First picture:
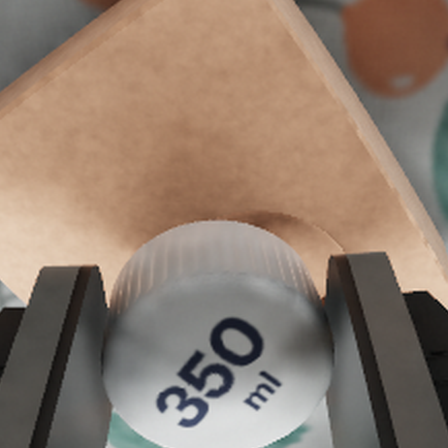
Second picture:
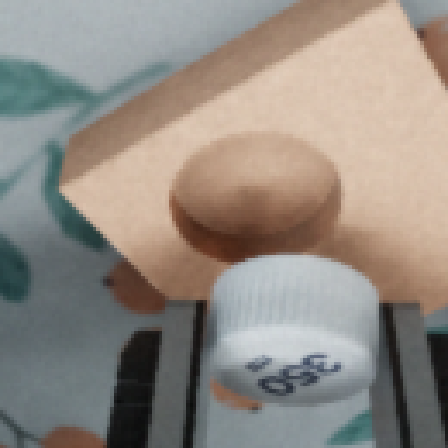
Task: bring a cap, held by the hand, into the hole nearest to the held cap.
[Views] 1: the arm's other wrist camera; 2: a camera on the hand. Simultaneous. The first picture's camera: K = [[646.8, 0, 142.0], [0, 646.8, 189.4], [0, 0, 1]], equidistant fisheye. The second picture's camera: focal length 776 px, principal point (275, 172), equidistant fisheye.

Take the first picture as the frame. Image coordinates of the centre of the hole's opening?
(258, 287)
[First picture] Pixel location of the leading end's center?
(213, 314)
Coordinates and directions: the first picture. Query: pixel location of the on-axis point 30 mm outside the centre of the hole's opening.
(250, 436)
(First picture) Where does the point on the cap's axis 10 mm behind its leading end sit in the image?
(217, 356)
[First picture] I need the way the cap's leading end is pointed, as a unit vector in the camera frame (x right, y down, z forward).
[0.04, -0.38, 0.93]
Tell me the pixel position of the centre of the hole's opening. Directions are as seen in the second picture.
(256, 203)
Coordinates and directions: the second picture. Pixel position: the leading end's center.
(295, 300)
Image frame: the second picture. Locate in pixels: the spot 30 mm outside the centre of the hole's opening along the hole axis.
(269, 325)
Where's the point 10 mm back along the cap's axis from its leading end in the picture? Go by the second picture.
(292, 350)
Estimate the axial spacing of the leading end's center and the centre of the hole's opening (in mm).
15.9 mm
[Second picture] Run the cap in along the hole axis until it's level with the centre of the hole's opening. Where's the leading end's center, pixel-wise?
(286, 240)
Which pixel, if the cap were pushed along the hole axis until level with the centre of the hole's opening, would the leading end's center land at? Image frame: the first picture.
(221, 243)
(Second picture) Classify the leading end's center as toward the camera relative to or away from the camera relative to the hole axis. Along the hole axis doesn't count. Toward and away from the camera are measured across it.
away
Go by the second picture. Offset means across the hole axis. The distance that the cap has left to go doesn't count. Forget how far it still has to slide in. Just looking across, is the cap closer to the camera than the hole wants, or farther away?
farther away
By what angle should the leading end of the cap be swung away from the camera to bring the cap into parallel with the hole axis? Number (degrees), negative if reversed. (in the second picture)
11
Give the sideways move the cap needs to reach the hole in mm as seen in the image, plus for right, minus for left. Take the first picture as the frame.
+6.6 mm
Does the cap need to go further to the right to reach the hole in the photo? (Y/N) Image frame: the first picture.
Y
